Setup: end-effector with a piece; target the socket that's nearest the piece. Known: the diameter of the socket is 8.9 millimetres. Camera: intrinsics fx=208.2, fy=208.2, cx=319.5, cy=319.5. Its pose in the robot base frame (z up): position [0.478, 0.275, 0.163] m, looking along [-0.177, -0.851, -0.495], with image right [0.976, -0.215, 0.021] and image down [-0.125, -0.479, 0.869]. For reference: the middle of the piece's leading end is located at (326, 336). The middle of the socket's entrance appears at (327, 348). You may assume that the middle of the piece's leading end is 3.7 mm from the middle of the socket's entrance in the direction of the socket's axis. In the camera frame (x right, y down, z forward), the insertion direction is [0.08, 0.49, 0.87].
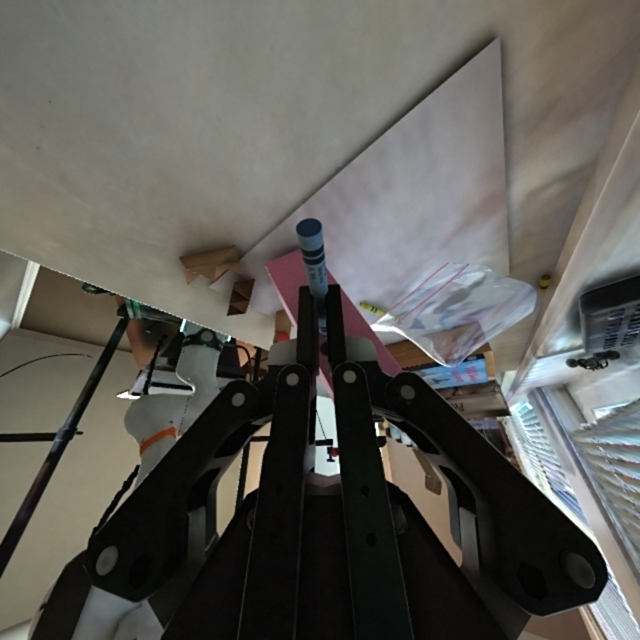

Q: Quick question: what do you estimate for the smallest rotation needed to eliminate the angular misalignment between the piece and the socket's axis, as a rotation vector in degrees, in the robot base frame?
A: [-3, 0, -1]

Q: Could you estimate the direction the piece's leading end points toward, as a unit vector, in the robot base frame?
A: [-0.13, -0.99, -0.06]

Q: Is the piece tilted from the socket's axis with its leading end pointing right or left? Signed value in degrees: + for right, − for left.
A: 1

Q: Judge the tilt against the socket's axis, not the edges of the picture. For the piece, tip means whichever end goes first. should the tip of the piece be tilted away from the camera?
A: no

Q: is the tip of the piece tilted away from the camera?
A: yes

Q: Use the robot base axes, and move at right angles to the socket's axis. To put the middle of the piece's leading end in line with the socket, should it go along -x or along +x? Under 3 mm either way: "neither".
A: neither

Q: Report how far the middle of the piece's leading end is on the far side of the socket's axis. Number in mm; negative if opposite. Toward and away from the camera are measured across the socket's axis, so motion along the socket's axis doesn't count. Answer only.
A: 7

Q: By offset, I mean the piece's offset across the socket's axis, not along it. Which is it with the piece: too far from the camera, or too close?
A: Too far from the camera, 7 mm.
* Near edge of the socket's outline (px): (328, 354)
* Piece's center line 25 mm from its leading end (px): (324, 321)
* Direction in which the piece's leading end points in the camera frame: [0.09, 0.44, 0.89]
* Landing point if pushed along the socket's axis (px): (327, 339)
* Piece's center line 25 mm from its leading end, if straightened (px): (324, 319)
